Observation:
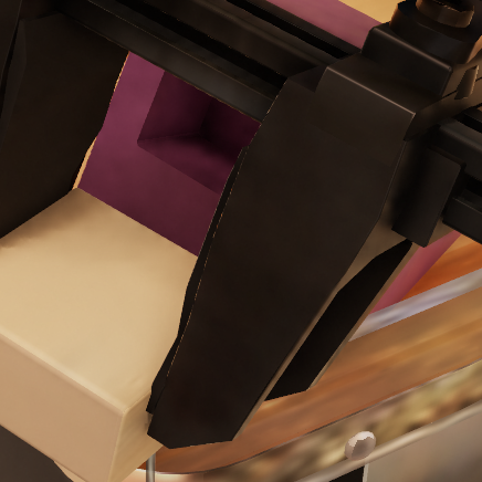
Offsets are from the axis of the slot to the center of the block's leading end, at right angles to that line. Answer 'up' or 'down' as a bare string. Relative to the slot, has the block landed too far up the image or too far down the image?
down
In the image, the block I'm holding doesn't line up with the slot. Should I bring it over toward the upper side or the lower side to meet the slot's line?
upper
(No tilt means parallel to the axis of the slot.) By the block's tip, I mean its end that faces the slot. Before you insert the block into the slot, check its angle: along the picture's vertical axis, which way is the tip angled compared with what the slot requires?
Up
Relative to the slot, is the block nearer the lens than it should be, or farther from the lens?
Nearer
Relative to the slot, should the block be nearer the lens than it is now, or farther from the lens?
Farther
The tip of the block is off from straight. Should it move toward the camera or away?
away
